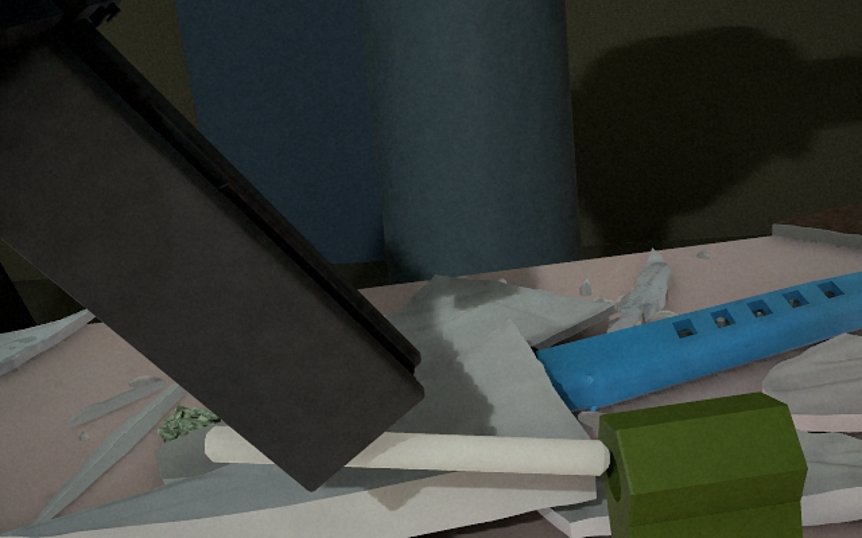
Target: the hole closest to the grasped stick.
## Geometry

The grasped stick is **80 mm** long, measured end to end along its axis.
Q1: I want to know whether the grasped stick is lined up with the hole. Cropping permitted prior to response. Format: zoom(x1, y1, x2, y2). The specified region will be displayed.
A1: zoom(460, 318, 680, 538)
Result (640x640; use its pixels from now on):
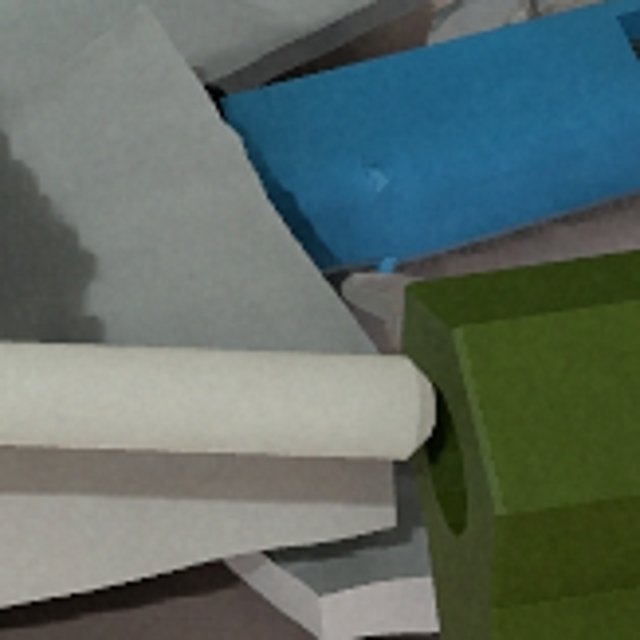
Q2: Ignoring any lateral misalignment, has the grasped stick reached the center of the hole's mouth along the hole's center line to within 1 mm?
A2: Yes
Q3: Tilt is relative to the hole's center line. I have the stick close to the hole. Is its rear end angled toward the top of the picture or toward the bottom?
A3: Top
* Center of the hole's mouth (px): (444, 458)
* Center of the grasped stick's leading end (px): (427, 408)
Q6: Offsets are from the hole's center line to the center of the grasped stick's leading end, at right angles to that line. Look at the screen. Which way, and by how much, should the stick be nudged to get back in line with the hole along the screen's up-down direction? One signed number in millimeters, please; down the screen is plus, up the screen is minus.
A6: +3.5 mm
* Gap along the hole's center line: 0.6 mm
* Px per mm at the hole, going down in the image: 14.8
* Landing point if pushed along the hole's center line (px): (435, 407)
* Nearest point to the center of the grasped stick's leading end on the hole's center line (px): (435, 459)
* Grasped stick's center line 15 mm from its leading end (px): (213, 400)
